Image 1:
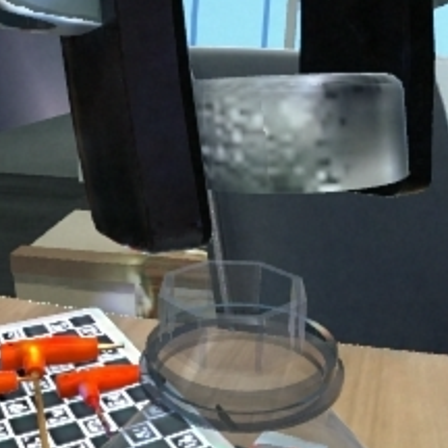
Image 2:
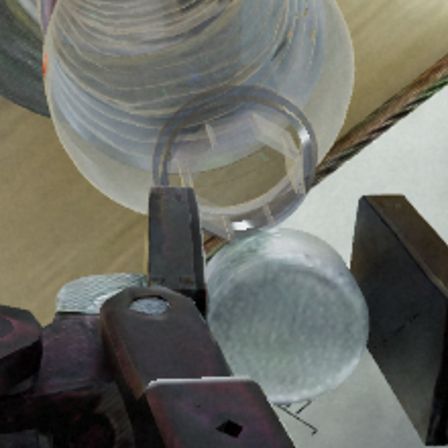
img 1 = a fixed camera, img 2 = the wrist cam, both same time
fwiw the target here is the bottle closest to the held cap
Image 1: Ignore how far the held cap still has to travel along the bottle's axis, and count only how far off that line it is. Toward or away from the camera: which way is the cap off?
Toward the camera
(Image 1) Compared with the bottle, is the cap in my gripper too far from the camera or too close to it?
It's too close to the camera.
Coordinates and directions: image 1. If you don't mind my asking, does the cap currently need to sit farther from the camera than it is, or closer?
farther
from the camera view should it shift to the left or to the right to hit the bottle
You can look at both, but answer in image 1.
to the left
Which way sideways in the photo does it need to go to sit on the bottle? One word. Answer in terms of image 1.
left
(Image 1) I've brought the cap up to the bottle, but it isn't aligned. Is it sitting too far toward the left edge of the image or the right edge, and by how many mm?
The right edge, 7.4 mm
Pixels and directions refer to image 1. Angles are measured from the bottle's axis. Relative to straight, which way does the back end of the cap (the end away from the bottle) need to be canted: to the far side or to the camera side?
Camera side
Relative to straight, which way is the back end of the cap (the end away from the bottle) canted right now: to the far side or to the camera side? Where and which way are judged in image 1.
Far side
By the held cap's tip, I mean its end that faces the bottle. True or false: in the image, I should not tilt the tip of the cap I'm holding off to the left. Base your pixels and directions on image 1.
False
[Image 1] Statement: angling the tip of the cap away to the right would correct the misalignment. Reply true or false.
false
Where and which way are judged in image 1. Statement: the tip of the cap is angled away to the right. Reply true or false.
true
